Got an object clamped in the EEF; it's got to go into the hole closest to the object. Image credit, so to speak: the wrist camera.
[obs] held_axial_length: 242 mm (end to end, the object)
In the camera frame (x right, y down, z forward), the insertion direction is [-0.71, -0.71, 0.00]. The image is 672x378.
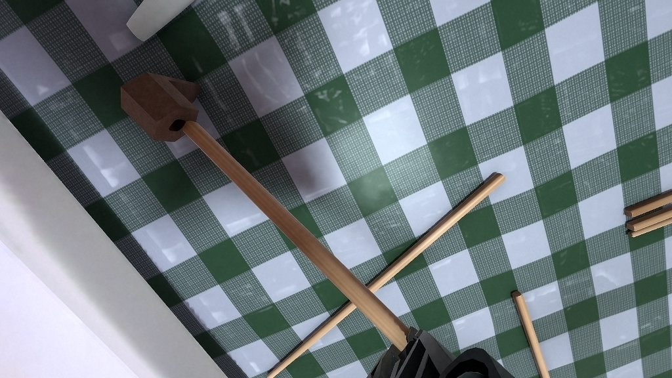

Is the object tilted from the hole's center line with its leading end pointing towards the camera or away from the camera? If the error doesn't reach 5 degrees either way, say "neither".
away
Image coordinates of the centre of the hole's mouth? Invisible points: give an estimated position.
[177, 125]
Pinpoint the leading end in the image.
[189, 126]
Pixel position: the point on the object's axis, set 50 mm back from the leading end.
[262, 198]
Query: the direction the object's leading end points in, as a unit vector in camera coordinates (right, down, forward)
[-0.73, -0.63, 0.28]
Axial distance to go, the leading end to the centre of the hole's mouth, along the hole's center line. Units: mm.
3.7 mm
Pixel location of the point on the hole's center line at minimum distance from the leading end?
[183, 131]
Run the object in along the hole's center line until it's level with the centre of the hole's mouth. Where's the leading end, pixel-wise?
[183, 120]
